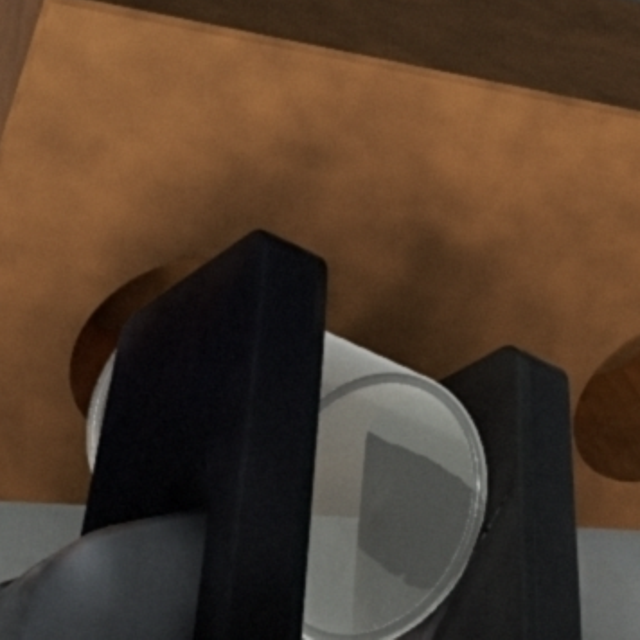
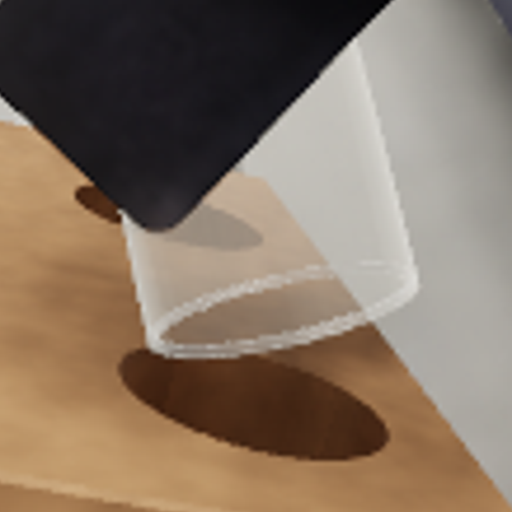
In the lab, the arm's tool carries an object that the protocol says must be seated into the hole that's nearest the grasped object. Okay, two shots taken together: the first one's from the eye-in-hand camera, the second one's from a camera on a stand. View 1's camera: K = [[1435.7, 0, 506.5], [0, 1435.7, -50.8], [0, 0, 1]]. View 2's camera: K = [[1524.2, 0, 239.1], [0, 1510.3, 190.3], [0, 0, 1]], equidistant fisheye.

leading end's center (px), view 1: (204, 413)
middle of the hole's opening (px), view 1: (192, 357)
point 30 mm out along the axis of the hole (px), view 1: (245, 574)
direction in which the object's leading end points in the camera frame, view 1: [-0.59, 0.03, 0.81]
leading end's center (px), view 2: (283, 313)
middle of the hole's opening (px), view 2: (254, 398)
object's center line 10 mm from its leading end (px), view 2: (258, 203)
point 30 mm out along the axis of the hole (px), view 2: (346, 75)
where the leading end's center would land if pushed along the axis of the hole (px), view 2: (258, 399)
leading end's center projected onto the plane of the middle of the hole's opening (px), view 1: (191, 360)
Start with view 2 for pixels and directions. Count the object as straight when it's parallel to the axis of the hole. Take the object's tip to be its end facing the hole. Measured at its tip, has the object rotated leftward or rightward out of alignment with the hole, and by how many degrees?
Rightward, 28°
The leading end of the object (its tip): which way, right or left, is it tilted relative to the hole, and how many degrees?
Right, 28°
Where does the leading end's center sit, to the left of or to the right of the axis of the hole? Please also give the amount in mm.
0.4 mm right
